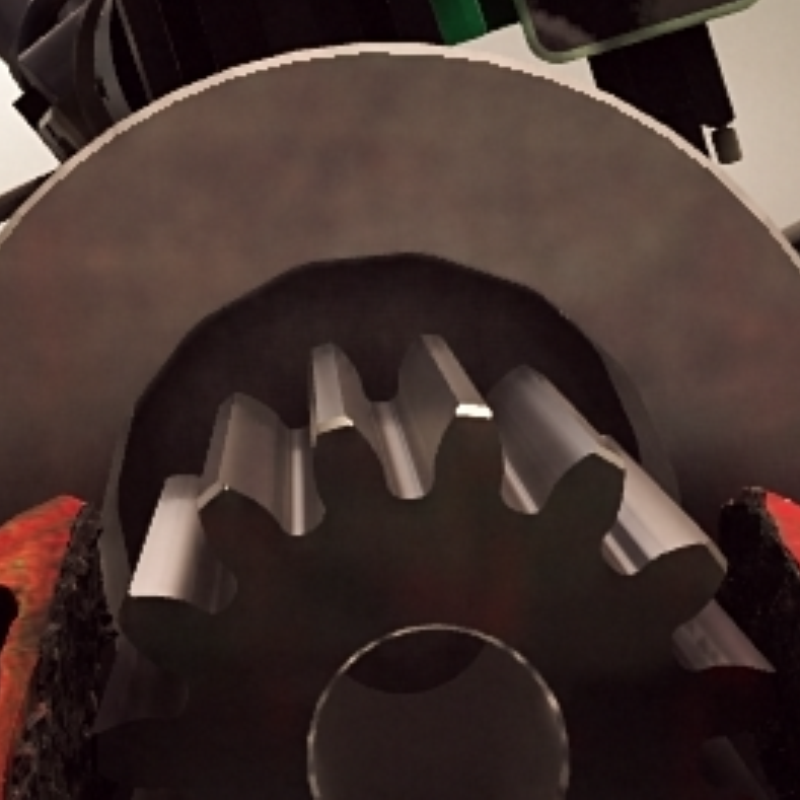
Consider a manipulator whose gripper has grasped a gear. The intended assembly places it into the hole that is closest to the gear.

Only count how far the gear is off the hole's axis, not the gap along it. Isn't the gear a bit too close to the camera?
No
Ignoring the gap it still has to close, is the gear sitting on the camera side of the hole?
No
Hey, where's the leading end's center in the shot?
[401, 596]
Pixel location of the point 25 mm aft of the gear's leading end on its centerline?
[437, 755]
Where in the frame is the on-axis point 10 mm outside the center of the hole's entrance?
[400, 594]
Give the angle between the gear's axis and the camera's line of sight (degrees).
21°
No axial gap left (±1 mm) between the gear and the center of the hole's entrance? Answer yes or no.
Yes
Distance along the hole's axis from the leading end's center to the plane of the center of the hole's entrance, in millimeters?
0.8 mm
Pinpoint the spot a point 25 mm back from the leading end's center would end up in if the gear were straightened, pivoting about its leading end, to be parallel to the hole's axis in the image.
[437, 761]
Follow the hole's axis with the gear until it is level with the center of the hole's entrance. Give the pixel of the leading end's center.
[400, 592]
